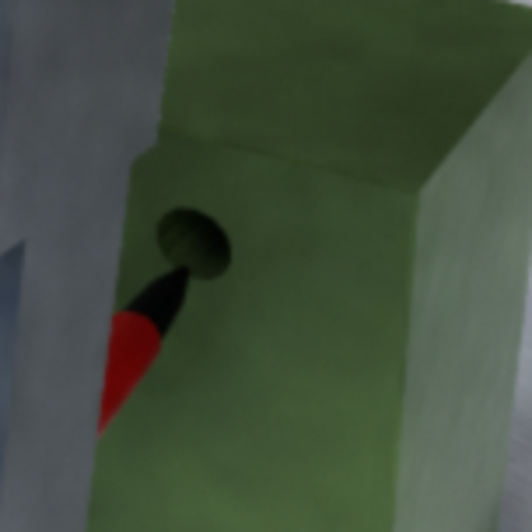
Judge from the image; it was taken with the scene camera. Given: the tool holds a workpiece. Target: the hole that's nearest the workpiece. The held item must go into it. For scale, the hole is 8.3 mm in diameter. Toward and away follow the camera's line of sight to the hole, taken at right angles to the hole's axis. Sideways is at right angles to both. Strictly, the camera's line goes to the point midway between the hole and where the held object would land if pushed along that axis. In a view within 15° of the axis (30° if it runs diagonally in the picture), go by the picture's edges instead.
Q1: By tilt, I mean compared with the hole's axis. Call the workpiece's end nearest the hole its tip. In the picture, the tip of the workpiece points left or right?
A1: left
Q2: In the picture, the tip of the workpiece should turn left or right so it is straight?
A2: right
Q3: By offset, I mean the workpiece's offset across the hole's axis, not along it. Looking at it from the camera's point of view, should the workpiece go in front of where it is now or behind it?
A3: front
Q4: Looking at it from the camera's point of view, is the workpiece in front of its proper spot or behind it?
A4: behind
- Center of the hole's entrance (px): [193, 244]
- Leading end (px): [184, 270]
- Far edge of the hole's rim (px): [172, 266]
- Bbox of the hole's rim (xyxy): [156, 208, 231, 279]
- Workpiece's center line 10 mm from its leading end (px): [144, 322]
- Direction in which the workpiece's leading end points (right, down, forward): [0.20, -0.54, 0.82]
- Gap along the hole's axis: 1.6 mm
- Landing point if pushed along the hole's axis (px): [192, 262]
